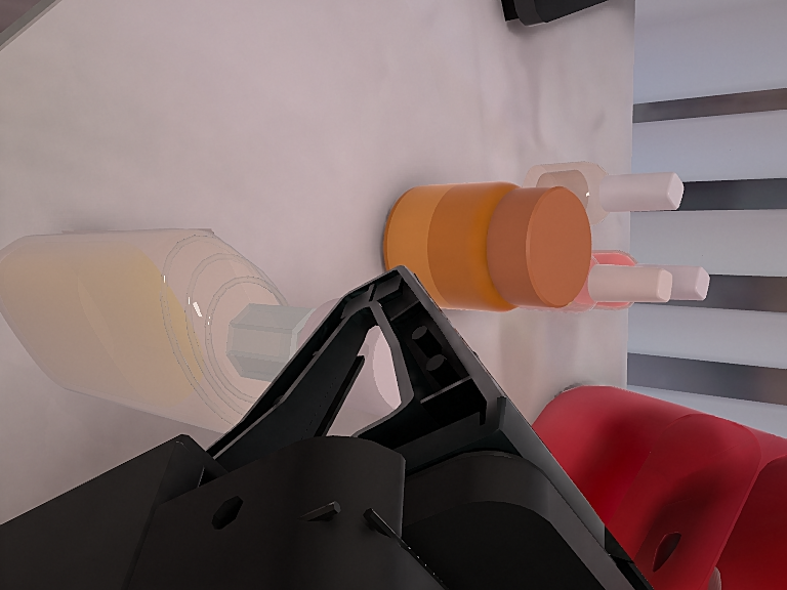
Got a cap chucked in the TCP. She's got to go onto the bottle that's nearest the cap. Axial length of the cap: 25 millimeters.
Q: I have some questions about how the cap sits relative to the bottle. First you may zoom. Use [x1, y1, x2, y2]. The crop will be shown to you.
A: [220, 240, 440, 460]
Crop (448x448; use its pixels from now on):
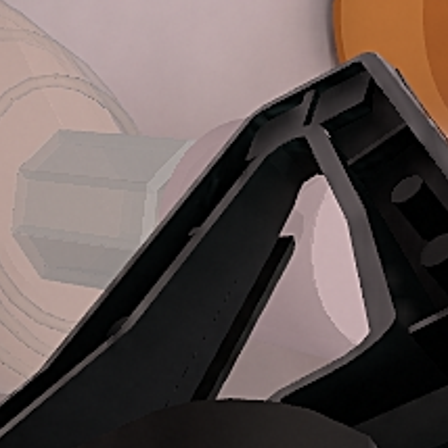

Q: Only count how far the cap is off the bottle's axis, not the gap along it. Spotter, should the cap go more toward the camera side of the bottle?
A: Yes

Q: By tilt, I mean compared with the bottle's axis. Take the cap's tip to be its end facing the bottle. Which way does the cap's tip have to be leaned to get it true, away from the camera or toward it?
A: Toward
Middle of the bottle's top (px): (203, 222)
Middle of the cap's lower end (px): (252, 226)
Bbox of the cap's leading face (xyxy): [157, 117, 339, 335]
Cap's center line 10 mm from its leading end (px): (313, 234)
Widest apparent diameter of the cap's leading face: 219 px
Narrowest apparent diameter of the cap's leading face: 181 px
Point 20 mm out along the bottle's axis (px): (356, 241)
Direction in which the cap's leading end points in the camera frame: [-0.61, -0.02, 0.80]
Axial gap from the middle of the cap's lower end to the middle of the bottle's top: 4.2 mm
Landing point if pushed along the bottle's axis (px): (222, 222)
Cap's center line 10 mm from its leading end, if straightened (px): (327, 235)
